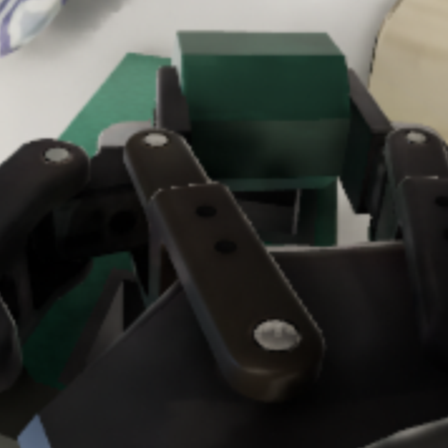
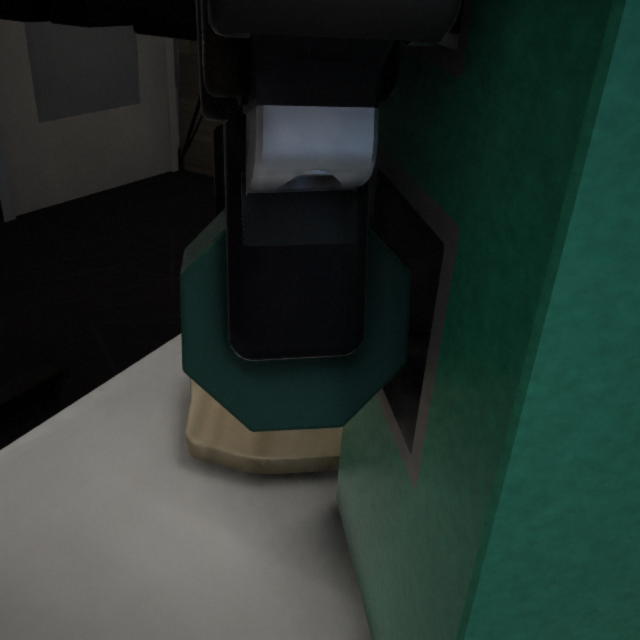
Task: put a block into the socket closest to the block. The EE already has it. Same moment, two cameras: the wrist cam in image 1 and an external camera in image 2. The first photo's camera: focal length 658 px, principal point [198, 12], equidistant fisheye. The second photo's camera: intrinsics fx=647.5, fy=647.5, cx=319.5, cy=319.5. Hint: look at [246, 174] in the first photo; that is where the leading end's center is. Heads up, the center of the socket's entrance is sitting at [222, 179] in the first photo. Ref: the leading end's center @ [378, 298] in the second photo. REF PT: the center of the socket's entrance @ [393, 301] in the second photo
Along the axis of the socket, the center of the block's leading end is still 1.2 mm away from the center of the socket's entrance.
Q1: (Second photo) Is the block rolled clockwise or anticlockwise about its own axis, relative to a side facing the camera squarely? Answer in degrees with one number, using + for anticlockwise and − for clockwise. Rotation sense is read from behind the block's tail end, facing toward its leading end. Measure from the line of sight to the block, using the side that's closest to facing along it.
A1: -10

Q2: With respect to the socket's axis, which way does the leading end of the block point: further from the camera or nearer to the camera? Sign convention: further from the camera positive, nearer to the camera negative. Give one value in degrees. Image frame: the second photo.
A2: 1

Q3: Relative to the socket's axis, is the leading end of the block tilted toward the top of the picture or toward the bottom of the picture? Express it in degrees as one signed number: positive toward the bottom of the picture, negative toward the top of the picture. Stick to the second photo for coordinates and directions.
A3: 0

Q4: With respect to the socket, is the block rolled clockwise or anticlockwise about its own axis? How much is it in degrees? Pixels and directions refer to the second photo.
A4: Anticlockwise, 17 degrees

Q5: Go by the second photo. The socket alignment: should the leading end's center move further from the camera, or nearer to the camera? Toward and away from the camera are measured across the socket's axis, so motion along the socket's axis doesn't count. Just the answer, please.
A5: Nearer

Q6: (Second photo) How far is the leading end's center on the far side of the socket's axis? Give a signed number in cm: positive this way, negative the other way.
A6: 0.65
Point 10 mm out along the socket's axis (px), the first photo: [226, 147]
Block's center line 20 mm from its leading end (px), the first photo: [253, 108]
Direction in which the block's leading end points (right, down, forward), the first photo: [-0.05, 0.95, 0.32]
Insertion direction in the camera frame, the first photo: [-0.07, 0.95, 0.31]
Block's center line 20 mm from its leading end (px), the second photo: [279, 300]
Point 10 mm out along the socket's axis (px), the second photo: [342, 302]
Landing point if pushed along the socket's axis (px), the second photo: [384, 298]
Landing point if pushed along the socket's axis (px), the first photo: [246, 178]
